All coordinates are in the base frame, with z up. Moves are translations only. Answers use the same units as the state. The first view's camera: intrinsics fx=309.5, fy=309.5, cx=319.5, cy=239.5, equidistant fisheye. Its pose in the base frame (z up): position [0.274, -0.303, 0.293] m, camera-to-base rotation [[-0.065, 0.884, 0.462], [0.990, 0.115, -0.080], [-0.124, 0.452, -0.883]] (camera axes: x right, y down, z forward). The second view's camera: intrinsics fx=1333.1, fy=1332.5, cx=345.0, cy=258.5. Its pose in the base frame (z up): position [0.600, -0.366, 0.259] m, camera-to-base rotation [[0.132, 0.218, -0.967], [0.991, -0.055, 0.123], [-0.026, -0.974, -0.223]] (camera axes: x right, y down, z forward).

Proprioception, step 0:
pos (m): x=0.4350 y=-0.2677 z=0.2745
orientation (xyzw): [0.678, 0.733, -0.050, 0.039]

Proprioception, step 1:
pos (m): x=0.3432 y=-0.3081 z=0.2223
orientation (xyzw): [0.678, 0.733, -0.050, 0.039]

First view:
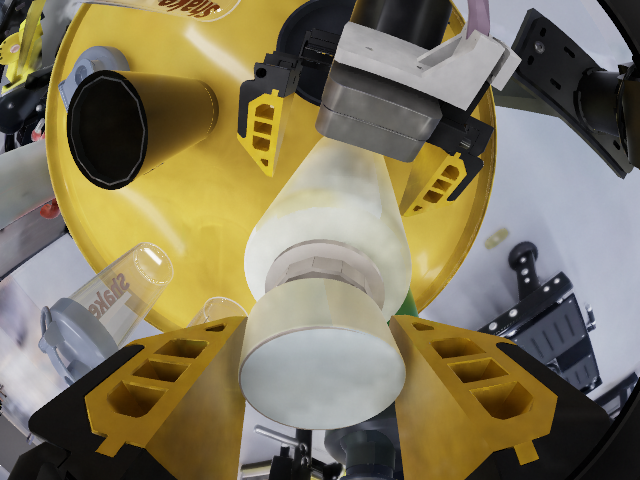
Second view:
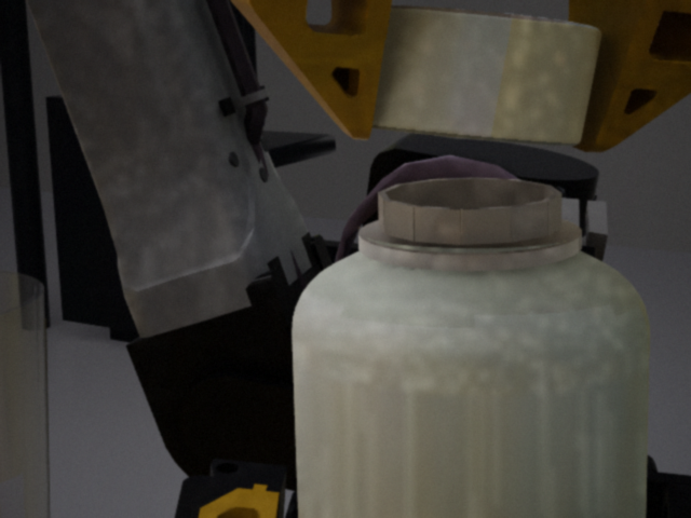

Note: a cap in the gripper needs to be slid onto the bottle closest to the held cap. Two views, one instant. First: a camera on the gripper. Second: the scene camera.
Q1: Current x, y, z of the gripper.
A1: x=0.3432 y=-0.3081 z=0.2223

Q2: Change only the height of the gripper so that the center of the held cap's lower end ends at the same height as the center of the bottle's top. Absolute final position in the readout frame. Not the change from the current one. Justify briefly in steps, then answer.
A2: Now at x=0.3432 y=-0.3081 z=0.2223
Move by x=0.0000 y=0.0000 z=-0.0110
x: 0.3432 + 0.0000 = 0.3432
y: -0.3081 + 0.0000 = -0.3081
z: 0.2223 - 0.0110 = 0.2113
Answer: x=0.3432 y=-0.3081 z=0.2113

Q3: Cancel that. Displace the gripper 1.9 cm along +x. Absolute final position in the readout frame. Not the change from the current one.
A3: x=0.3622 y=-0.3081 z=0.2223
